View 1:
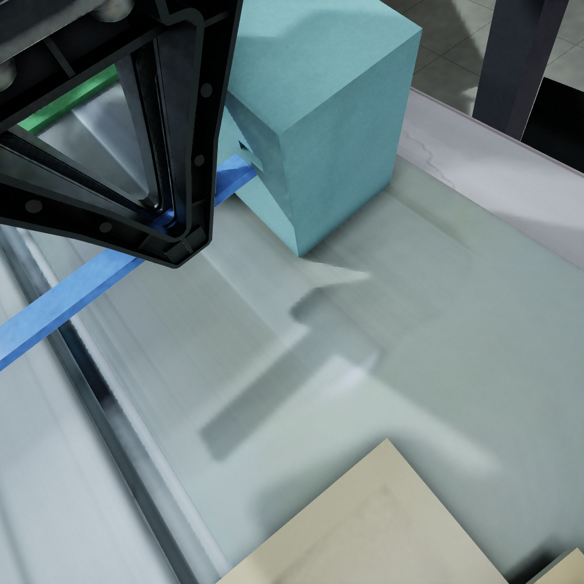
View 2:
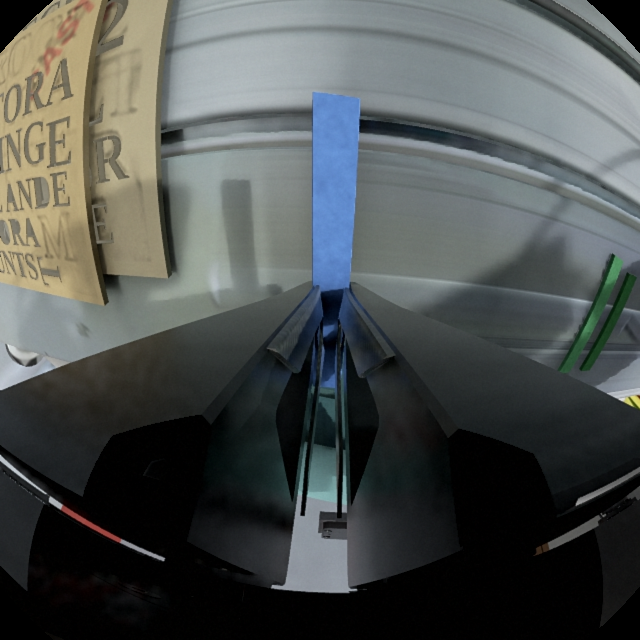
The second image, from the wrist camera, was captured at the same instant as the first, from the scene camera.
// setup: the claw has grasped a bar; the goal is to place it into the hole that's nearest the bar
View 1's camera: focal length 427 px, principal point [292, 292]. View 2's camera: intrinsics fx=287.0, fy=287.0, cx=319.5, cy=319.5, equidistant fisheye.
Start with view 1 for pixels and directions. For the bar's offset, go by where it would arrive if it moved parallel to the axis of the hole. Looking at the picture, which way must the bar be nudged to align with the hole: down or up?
Up
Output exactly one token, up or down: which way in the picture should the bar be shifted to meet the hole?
up
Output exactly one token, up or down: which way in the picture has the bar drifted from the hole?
down
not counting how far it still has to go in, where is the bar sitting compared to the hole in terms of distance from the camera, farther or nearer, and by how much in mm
farther, 1.9 mm
